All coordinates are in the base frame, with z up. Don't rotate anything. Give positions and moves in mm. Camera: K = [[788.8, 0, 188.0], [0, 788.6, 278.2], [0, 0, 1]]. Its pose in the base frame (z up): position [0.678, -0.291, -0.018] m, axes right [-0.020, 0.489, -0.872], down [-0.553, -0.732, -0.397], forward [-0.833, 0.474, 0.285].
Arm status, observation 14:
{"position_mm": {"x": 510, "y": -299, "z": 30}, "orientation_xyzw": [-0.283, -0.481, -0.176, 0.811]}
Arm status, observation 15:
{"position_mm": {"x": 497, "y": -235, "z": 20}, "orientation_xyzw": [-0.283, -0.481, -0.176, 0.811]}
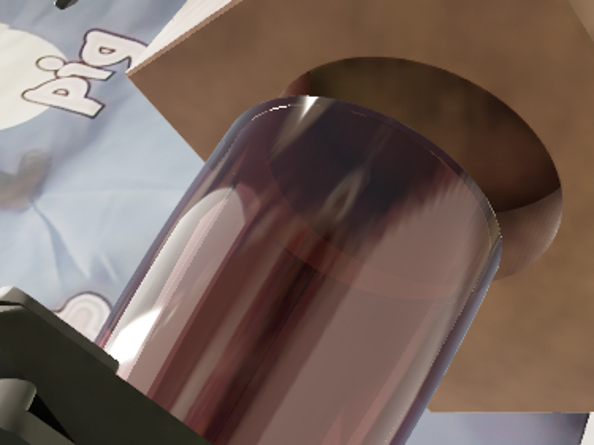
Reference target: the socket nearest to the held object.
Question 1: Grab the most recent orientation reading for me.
[-0.283, -0.481, -0.176, 0.811]

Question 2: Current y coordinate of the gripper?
-235

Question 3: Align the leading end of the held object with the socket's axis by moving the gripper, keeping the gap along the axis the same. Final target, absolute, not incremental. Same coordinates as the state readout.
{"x": 499, "y": -235, "z": 12}
